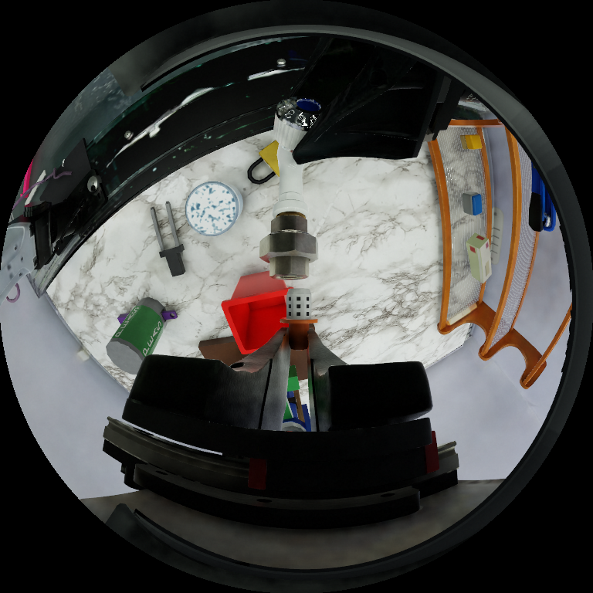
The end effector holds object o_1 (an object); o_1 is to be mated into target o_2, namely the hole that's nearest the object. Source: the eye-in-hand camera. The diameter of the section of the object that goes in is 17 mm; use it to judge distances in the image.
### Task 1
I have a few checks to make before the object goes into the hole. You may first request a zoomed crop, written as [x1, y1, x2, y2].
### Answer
[220, 250, 350, 380]
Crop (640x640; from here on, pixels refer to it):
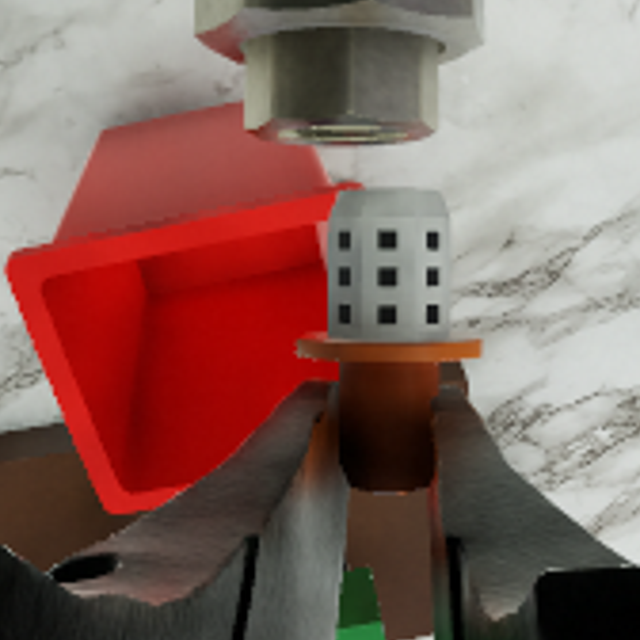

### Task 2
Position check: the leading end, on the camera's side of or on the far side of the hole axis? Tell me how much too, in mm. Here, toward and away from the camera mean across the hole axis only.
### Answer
Hard to tell from this view: somewhere between 7.0 mm to the camera's side and 11.0 mm to the far side. A closer look or another angle would help.
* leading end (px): [390, 191]
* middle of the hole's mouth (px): [342, 136]
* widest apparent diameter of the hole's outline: 134 px
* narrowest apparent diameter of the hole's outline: 17 px
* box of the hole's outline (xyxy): [275, 127, 409, 144]
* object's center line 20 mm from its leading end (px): [390, 333]
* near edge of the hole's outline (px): [340, 127]
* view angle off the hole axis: 83°
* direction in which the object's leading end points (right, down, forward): [0.00, -1.00, 0.03]

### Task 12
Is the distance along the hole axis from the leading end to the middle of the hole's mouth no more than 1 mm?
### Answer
no
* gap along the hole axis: 7.9 mm
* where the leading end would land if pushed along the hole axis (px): [390, 136]
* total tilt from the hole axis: 1°
